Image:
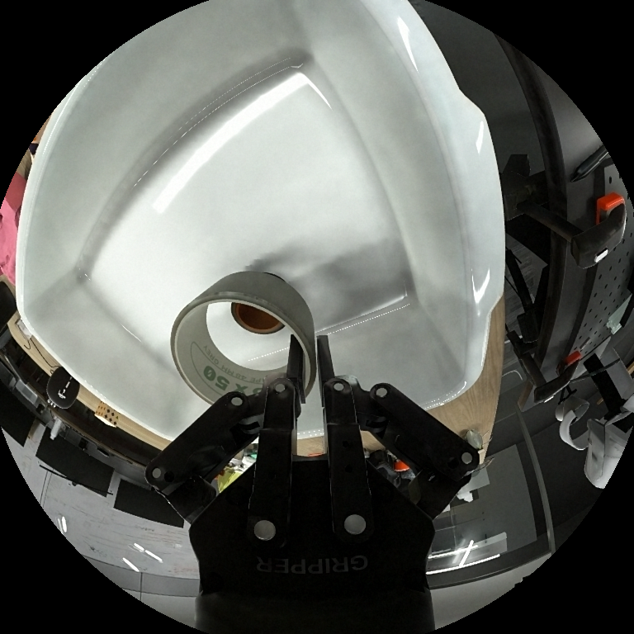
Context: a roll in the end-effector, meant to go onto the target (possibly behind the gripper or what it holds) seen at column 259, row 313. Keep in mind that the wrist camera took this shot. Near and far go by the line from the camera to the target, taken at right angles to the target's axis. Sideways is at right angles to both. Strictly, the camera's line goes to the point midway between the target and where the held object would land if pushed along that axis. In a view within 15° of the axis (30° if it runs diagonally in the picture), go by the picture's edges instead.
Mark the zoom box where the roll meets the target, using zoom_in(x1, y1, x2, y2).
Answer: zoom_in(120, 240, 340, 460)
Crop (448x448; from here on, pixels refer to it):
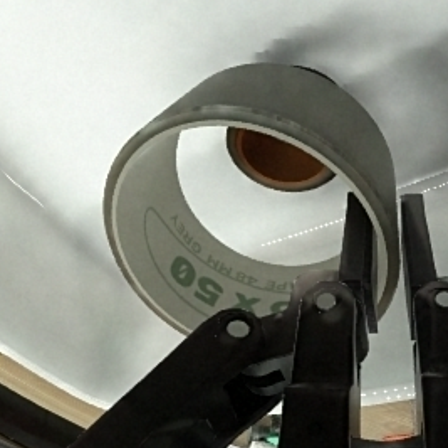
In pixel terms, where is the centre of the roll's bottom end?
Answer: (275, 180)
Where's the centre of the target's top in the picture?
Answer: (283, 149)
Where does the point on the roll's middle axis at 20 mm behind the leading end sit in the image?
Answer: (262, 207)
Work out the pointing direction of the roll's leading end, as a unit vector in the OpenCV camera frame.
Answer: [-0.04, -0.40, 0.92]
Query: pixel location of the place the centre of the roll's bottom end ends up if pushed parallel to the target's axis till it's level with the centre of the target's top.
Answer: (283, 151)
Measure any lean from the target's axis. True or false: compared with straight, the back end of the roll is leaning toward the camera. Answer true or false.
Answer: true
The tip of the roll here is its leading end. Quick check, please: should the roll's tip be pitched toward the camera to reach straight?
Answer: Yes
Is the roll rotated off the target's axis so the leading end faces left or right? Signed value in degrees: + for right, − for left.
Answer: 4
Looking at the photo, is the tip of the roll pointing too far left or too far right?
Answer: It's pointing too far right.
